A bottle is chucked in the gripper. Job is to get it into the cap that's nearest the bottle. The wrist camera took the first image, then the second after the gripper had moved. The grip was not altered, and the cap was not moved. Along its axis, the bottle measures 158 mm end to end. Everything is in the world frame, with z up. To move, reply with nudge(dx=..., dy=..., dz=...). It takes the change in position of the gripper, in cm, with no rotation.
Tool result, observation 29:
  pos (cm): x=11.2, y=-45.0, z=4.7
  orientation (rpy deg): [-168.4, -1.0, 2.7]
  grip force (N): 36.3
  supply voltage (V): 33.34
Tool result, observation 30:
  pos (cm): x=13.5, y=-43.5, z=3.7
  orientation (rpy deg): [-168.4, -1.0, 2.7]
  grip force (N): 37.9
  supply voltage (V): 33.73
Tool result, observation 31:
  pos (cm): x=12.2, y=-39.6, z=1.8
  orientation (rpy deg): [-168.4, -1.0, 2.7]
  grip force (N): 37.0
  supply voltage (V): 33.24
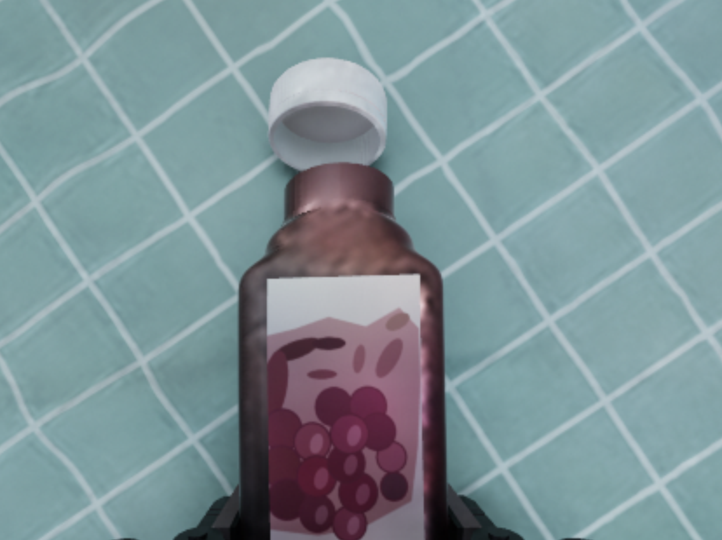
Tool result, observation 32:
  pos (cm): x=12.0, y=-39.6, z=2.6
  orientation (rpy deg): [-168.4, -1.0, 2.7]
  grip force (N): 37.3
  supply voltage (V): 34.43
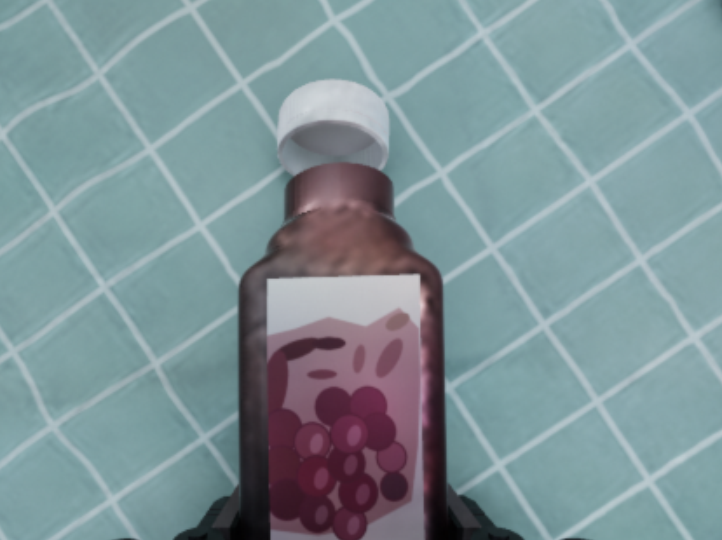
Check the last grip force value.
37.3 N
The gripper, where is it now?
x=12.0, y=-39.6, z=2.6
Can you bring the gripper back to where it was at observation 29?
nudge(dx=-0.8, dy=-5.4, dz=2.1)
